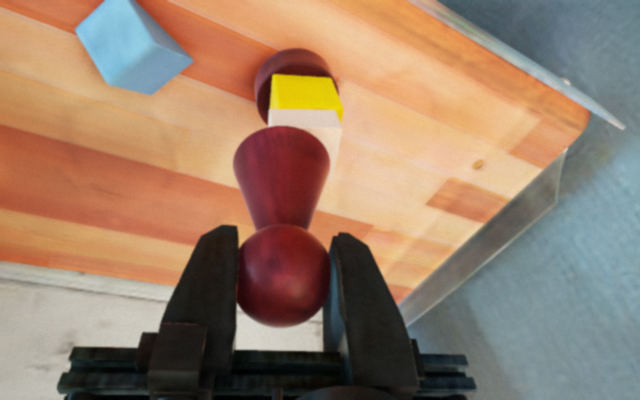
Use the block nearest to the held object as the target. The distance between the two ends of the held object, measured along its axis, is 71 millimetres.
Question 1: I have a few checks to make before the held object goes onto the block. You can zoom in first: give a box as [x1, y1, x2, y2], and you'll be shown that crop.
[170, 70, 450, 350]
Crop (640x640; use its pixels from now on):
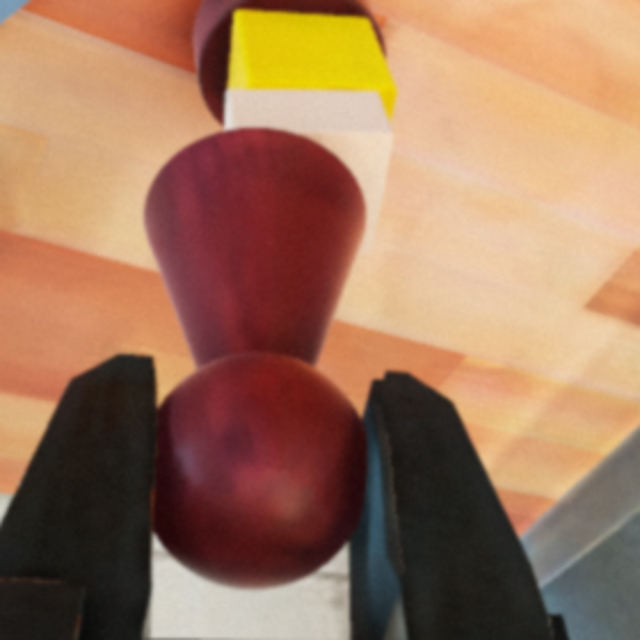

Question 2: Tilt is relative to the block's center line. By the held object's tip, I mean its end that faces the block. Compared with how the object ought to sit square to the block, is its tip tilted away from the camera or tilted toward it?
Away from the camera

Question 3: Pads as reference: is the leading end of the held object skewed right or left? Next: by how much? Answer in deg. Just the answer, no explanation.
left, 1.1 degrees

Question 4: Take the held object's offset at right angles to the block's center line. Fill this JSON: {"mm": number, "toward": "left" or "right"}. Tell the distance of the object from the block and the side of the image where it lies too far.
{"mm": 9.7, "toward": "left"}

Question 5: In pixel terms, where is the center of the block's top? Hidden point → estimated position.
(307, 198)

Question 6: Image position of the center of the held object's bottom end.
(256, 217)

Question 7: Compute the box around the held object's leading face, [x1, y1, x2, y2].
[144, 123, 365, 297]

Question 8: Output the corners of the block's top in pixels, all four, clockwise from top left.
(232, 131), (396, 132), (372, 256), (225, 259)

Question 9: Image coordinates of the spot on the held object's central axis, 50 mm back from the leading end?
(259, 439)

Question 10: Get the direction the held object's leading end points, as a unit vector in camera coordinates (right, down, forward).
[-0.07, -0.69, 0.72]

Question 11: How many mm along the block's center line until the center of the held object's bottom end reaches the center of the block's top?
2.4 mm

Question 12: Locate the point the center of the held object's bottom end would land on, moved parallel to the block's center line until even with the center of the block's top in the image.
(254, 209)
